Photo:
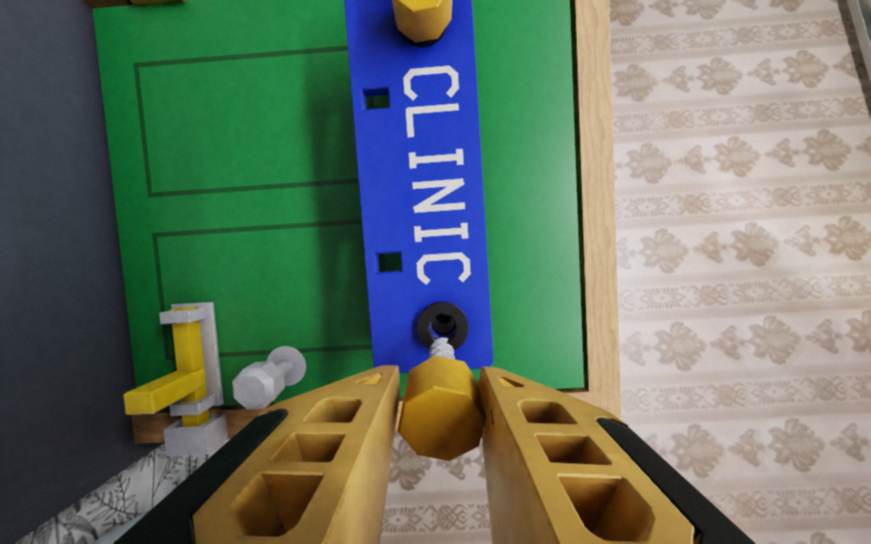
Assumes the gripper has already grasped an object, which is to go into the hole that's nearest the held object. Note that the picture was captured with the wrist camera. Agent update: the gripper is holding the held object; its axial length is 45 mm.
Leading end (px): [441, 346]
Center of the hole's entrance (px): [442, 328]
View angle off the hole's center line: 13.8 degrees
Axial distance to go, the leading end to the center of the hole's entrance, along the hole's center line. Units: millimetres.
Can't tell exactly from nearly end-on: roughly 0 to 13 mm. A look from the side would settle it.
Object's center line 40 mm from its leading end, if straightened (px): [441, 388]
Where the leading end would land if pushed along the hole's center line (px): [441, 340]
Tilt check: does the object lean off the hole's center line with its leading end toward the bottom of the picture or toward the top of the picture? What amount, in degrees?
Up, 11.6 degrees
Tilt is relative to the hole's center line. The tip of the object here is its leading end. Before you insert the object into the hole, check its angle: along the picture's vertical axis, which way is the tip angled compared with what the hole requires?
Up
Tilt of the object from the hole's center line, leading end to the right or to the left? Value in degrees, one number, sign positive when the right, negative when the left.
0.0
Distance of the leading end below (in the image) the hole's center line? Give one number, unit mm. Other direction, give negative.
5.9
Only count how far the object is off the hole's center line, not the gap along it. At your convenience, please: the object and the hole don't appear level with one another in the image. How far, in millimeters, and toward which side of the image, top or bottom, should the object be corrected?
Toward the top, 5.9 mm
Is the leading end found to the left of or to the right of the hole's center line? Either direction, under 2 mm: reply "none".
none
